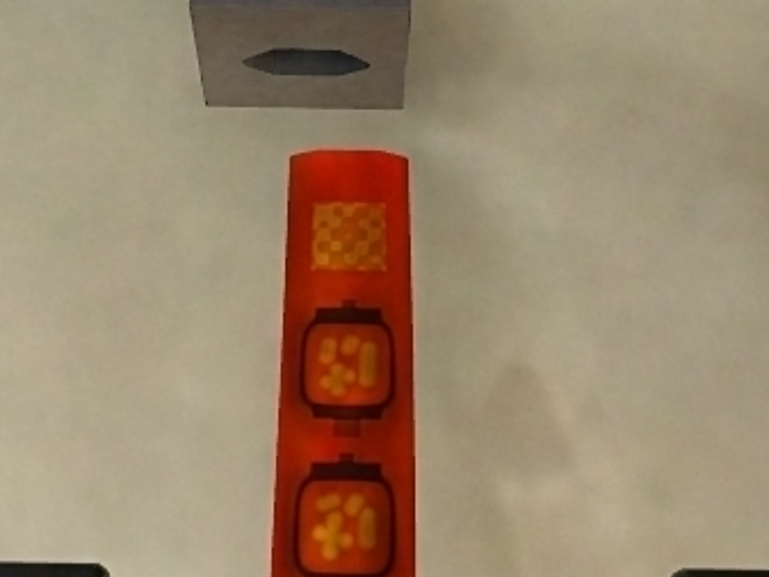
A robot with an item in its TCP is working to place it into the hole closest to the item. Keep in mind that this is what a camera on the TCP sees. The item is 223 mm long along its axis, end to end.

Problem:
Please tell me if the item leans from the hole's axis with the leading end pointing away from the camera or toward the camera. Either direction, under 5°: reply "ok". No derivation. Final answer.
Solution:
ok
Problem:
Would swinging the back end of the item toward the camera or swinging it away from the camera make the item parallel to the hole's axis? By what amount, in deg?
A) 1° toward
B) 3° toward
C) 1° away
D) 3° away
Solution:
B
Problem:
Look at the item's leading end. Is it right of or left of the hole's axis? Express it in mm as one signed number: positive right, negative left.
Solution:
8.8
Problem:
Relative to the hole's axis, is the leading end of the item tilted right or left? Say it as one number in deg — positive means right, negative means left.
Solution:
-1
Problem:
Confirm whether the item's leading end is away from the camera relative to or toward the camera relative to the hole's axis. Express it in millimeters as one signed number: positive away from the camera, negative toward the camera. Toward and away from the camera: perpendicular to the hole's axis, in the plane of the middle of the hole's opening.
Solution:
7.0
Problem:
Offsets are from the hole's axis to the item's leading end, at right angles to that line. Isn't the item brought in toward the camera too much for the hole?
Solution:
No
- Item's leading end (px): (349, 155)
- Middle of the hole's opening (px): (306, 62)
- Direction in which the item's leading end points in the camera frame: [0.03, -0.89, 0.45]
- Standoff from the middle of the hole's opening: 15.9 mm
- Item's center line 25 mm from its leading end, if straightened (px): (345, 269)
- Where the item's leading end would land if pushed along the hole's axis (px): (351, 89)
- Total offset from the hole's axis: 11.2 mm
